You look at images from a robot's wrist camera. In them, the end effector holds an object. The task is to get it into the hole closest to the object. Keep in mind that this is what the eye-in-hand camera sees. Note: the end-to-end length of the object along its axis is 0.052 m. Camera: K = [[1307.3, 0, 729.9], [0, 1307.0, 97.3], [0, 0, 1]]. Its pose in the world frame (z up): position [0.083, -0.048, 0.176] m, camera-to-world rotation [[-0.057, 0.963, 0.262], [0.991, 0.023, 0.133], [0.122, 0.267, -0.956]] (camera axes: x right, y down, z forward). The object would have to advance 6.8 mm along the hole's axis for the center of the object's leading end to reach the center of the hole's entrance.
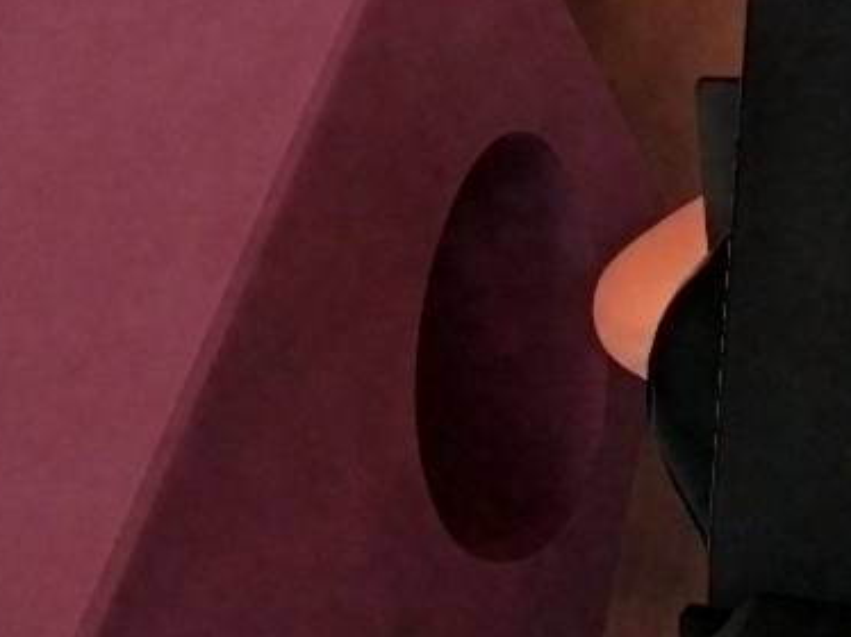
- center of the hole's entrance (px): (526, 349)
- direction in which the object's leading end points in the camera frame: [-1.00, 0.09, 0.02]
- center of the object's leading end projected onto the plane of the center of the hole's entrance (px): (517, 314)

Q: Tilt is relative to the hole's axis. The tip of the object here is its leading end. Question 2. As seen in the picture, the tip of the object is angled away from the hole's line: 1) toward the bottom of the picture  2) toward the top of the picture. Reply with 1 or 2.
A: 1

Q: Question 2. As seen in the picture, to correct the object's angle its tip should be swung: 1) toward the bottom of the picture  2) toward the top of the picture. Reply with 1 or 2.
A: 2

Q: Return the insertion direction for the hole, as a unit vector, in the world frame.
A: [0.18, -0.91, -0.37]

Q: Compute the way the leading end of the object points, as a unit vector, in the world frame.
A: [0.15, -0.98, -0.12]

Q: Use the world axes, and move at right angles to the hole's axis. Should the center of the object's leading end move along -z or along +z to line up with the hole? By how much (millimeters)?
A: 0.3 mm -z

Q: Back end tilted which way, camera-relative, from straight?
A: Away from the camera.

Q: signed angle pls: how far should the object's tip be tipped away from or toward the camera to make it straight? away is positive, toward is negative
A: +15°

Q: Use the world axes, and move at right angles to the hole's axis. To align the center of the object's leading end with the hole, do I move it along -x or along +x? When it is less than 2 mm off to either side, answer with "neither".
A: +x

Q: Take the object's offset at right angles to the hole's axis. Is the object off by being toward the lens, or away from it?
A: Toward the lens, 1.8 mm.

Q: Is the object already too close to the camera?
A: Yes
